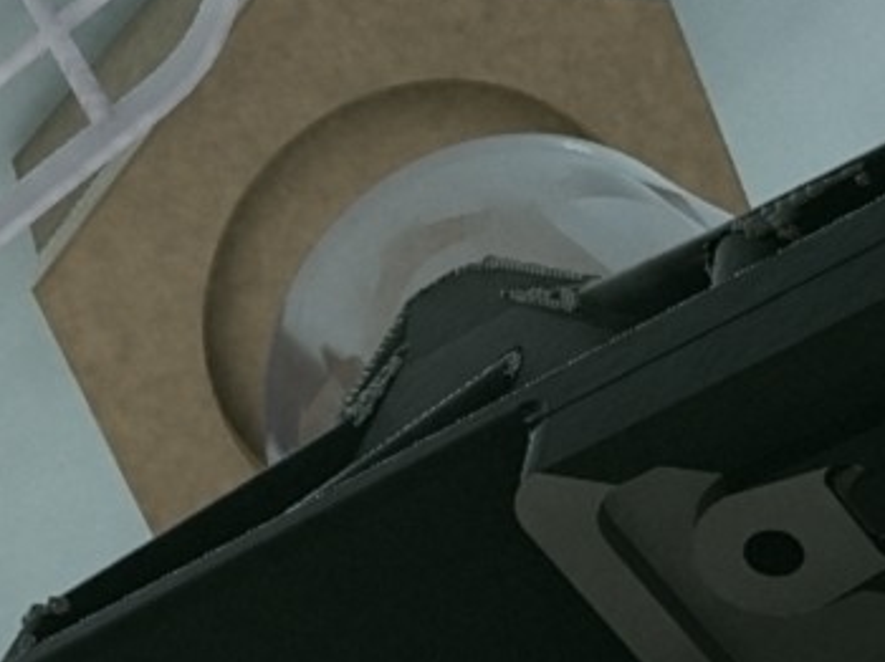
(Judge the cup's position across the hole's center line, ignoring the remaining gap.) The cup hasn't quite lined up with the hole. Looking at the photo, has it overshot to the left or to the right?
It has overshot to the right.
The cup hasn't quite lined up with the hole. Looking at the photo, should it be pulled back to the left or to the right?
It should be pulled back to the left.
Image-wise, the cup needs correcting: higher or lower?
Higher
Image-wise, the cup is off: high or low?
Low
